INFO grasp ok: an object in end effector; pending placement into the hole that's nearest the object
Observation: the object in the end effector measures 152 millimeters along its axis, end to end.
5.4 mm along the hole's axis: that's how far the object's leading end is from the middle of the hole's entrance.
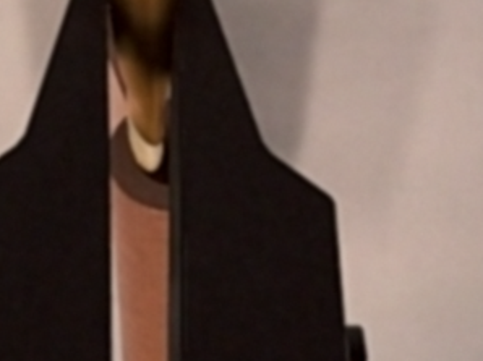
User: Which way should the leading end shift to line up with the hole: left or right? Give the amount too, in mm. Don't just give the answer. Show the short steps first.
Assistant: Leading end at (144, 160), hole at (173, 153)
Gap along the axis ≈ 5.4 mm
Pushed straight in, it lands at (145, 185)
Its miss has a component of 28.3 px left
Scale that way ≈ 8.72 px/mm
Offset = 28.3 / 8.72 = 3.2 mm
Answer: right, 3.2 mm
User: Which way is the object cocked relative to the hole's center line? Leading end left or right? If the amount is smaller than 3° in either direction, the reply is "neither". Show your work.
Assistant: Leading end at (144, 160)
20 mm back along its center line: (144, 60)
If it were straight, that would be at (140, 57)
The difference has a component of 3.5 px right
At about 10.02 px/mm, that's 3.5 / 10.02 = 0.3 mm
Its back end leans asin(0.3 / 20) = 1° that way, so its leading end points left
Answer: neither
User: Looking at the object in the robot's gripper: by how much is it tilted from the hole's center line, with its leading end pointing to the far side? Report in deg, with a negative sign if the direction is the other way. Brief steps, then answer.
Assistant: If it were straight, the object would be seen about 31° from end-on
It's seen about 30° from end-on
Its back end leans 31 - 30 = 1° to the near side, so its leading end points to the far side
Answer: 1
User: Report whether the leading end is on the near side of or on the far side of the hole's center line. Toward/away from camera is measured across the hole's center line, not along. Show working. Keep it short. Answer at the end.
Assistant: Leading end at (144, 160), hole at (173, 153)
Gap along the axis ≈ 5.4 mm
Pushed straight in, it lands at (145, 185)
Its miss has a component of 30.9 px to the near side
Scale that way ≈ 7.58 px/mm
Offset = 30.9 / 7.58 = 4.1 mm
Answer: near side
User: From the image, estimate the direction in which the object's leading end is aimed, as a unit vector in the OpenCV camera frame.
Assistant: [-0.03, 0.61, 0.79]
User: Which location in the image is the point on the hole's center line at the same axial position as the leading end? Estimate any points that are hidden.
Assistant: (173, 128)
